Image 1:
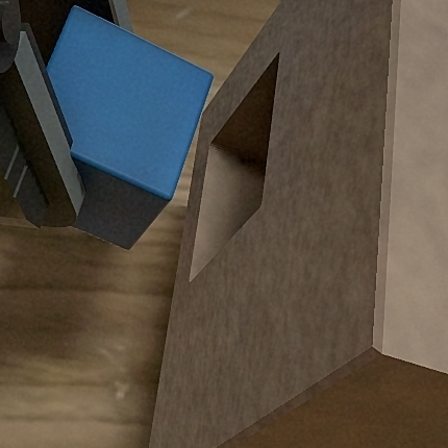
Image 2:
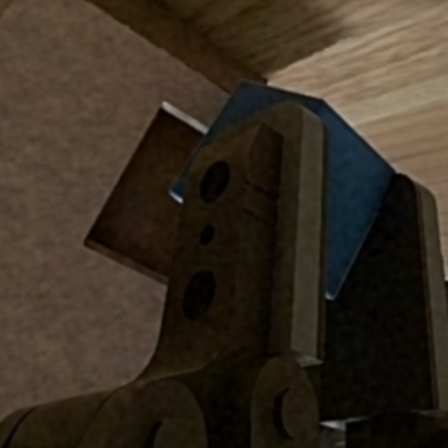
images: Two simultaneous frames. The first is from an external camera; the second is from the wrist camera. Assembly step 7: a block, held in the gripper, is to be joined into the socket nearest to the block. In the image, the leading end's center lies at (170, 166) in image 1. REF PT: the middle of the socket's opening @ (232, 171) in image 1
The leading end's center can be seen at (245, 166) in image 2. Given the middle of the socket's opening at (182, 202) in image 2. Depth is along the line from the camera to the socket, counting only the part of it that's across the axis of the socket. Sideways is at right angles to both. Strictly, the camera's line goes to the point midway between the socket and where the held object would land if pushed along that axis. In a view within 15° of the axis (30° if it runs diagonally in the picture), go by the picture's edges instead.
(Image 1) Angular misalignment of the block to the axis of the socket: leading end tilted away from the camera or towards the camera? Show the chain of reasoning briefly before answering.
If it were straight, the block would be seen about 78° from end-on
It's seen about 82° from end-on
Its tail end leans 82 - 78 = 4° away from the camera, so its leading end points towards the camera
Final answer: towards
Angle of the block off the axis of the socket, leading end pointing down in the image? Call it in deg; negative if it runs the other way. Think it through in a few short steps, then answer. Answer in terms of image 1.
Leading end at (170, 166)
10 mm back along its center line: (117, 141)
If it were straight, that would be at (116, 146)
The difference has a component of 5.4 px up in the image
At about 5.91 px/mm, that's 5.4 / 5.91 = 0.9 mm
Its tail end leans asin(0.9 / 10) = 5° that way, so its leading end points down in the image
Final answer: 5
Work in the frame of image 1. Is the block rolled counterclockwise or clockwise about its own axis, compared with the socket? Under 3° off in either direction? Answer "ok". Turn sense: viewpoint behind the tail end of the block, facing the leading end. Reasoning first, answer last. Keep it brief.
Across its leading end, its midline runs from (149, 228) to (191, 107)
Matched to the socket, that would run from (152, 224) to (188, 111)
So it's rolled about 6° clockwise
Final answer: clockwise
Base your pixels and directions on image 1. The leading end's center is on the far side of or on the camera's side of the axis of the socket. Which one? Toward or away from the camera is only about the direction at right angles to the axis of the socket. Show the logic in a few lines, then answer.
Image 1: leading end at (170, 166), socket at (232, 171)
Image 2: leading end at (245, 166), socket at (182, 202)
Let g be the gap along the axis, d the offset away from image 1's camera, and s the offset downward in image 1
s ≈ 2.7 mm
In image 1 it looks 10.4 mm out along the axis: 0.96 g + 0.27 d = 10.4
In image 2 it looks -11.5 mm across the axis (down is positive): -0.82 d - 0.57 s = -11.5
Solving: g = 7.4 mm, d = 12.1 mm
Final answer: far side
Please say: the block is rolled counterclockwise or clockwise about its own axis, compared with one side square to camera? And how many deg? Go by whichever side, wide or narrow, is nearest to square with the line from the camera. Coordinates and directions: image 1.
counterclockwise, 29°
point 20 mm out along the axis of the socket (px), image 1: (117, 129)
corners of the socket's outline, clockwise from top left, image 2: (163, 100), (269, 165), (202, 303), (81, 244)
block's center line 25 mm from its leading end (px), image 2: (328, 199)
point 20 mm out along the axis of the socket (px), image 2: (229, 228)
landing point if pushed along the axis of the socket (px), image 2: (228, 159)
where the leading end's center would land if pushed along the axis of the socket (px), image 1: (209, 179)
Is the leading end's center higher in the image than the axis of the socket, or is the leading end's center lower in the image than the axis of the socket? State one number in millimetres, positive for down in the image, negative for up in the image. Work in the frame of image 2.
-11.1
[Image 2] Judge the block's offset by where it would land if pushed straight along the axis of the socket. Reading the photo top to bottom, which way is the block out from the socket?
Toward the top
